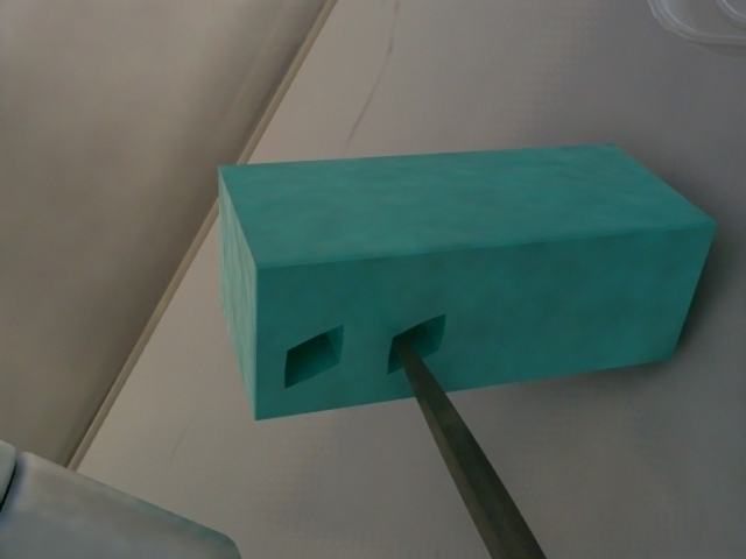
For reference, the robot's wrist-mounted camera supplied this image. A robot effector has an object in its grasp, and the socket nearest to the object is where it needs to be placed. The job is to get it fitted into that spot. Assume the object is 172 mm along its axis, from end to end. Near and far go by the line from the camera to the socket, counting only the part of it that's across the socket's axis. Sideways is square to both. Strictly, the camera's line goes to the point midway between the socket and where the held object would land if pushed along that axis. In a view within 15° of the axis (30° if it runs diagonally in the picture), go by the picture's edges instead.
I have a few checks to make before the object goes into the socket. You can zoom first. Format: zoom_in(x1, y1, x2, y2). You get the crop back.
zoom_in(300, 240, 560, 500)
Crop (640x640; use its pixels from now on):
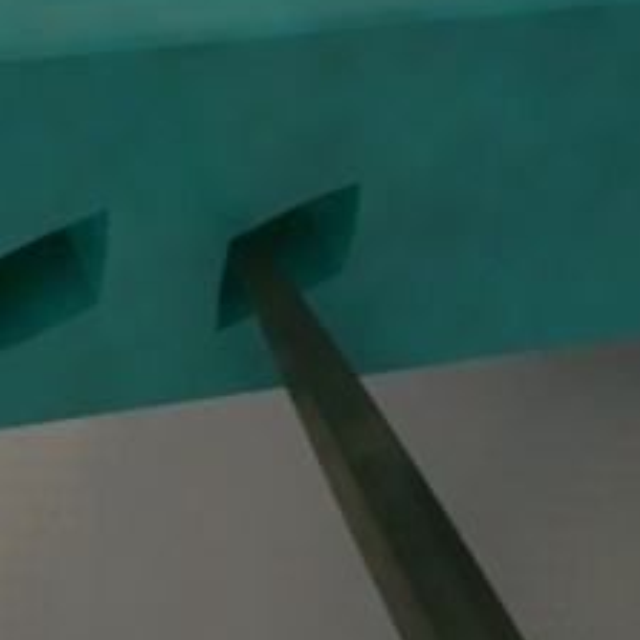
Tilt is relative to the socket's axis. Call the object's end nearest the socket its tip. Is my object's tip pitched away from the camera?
No.
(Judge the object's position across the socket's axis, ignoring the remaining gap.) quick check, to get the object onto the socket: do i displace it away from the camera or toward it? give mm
away from the camera, 3.4 mm
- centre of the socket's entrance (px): [287, 256]
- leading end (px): [245, 247]
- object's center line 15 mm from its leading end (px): [333, 409]
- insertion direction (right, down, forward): [-0.30, -0.53, 0.79]
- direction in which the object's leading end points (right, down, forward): [-0.33, -0.59, 0.74]
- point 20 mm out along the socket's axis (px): [405, 457]
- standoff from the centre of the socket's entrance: 0.9 mm
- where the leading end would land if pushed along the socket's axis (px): [240, 239]
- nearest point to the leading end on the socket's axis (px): [292, 264]
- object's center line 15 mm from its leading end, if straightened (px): [328, 396]
